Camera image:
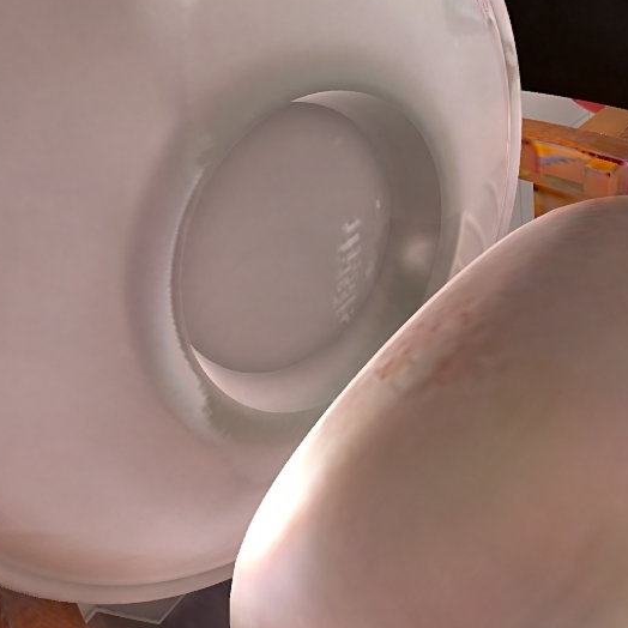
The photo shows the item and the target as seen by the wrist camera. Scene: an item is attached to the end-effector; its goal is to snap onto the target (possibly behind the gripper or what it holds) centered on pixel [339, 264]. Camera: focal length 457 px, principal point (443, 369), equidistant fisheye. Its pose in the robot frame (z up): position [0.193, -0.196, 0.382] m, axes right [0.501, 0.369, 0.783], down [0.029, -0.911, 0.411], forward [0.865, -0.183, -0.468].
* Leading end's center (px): (413, 402)
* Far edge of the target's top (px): (427, 323)
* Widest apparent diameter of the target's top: 392 px
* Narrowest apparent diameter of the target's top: 290 px
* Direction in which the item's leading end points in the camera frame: [-0.74, -0.65, 0.14]
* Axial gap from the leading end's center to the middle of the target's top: 39 mm
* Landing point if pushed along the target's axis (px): (338, 357)
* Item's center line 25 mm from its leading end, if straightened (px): (473, 438)

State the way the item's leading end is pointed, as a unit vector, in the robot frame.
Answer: [-0.27, 0.30, -0.92]

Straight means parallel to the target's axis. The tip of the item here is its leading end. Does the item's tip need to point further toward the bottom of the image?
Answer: Yes

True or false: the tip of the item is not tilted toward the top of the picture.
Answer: False

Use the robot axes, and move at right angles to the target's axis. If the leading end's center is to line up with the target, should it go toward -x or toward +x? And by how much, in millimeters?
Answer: 16 mm -x

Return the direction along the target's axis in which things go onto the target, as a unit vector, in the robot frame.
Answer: [0.00, 0.00, -1.00]

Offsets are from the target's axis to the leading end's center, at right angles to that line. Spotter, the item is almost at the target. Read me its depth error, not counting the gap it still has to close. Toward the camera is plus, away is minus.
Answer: -23 mm

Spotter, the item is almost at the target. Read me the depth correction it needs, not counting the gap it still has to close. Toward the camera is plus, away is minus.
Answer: +23 mm

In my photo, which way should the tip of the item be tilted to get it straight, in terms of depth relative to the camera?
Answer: Away from the camera

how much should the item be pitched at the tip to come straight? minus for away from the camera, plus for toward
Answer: -19°

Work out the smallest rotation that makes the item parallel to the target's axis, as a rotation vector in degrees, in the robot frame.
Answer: [-17, -16, 0]
